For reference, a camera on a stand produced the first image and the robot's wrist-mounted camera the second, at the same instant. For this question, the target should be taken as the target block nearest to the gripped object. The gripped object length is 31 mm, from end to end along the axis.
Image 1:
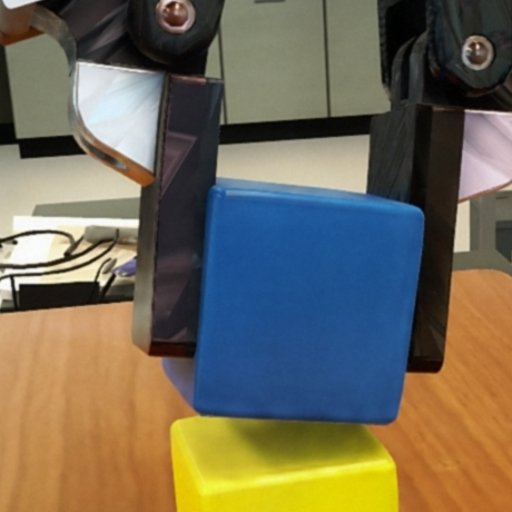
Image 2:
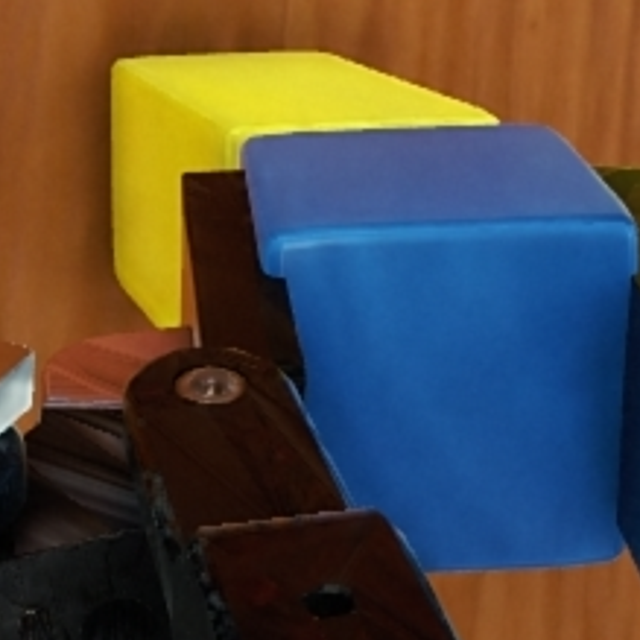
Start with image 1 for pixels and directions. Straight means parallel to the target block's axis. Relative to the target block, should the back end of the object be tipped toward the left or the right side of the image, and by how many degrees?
Toward the left side, 10 degrees
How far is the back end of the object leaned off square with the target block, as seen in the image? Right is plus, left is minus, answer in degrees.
10°
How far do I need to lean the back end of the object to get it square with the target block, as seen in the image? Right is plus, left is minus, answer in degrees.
-10°
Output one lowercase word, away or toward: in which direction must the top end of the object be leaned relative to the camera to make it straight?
toward
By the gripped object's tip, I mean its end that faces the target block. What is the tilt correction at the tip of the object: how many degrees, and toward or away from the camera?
8° away from the camera
